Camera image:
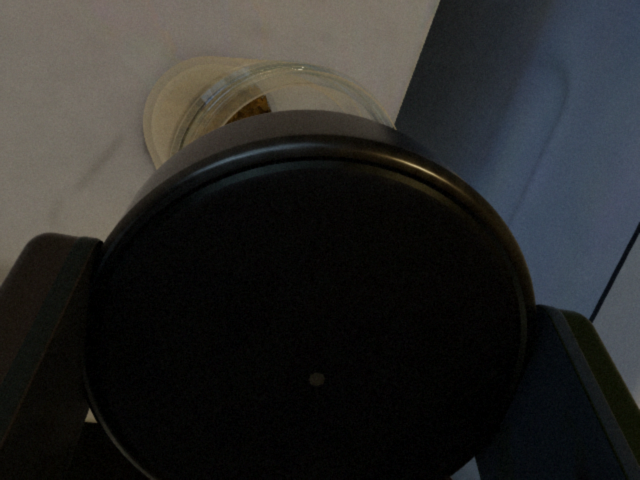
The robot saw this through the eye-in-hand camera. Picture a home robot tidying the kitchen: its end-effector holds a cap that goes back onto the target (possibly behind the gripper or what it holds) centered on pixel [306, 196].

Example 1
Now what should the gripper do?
Tilt the cap's back end 16 degrees right and 3 degrees up in the image, pivoting on its leading end. Move the cap 11.6 mm right and 4.3 mm up in the image. Then guide it straight on.
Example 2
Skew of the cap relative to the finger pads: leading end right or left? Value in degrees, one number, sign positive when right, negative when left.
0
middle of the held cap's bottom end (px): (306, 299)
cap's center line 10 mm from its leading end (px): (313, 343)
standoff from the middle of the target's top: 31.3 mm
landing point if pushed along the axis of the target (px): (247, 226)
